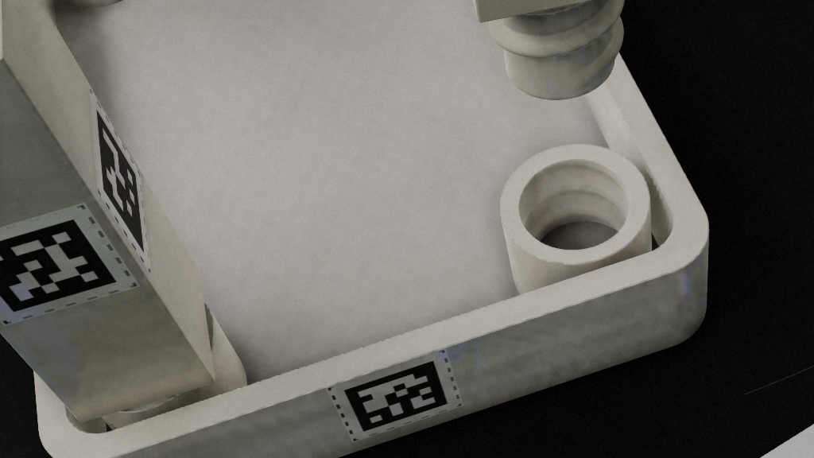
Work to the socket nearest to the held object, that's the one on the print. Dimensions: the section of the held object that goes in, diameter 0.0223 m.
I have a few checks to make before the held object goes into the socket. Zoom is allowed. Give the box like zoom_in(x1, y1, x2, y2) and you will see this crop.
zoom_in(380, 0, 790, 410)
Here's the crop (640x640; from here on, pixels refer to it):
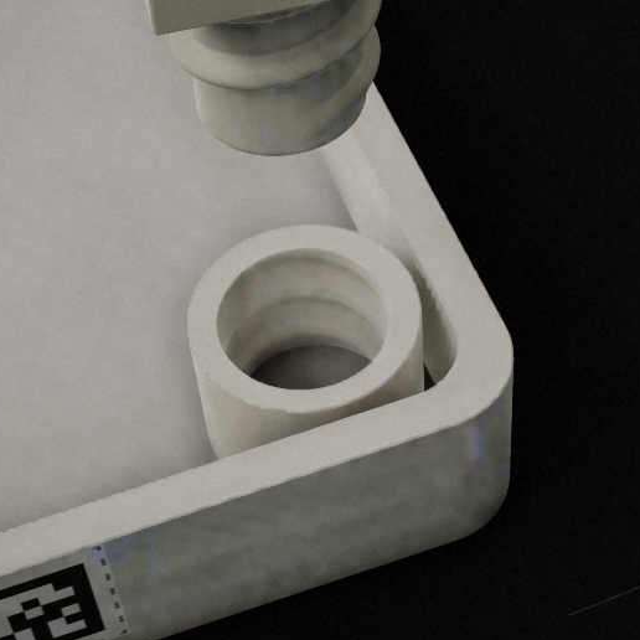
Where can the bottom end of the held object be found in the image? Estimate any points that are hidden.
(281, 103)
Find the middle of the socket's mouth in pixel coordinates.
(302, 317)
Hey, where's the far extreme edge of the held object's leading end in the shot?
(274, 48)
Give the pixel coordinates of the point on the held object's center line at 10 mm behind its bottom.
(276, 37)
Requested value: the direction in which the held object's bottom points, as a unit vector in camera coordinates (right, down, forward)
[0.16, 0.65, 0.74]
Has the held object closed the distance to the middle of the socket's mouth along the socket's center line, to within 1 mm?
No
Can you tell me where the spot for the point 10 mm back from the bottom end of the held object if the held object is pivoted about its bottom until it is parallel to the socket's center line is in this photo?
(274, 43)
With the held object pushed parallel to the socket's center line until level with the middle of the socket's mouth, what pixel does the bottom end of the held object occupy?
(308, 332)
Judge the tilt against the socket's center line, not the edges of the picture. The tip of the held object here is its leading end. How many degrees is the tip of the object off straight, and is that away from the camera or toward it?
6°, toward the camera
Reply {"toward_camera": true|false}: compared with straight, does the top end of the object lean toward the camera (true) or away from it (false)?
{"toward_camera": false}
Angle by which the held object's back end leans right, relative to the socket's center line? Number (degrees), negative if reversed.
2
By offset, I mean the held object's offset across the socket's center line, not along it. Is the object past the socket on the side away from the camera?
No
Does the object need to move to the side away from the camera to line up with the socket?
Yes
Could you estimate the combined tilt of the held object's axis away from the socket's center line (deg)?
6
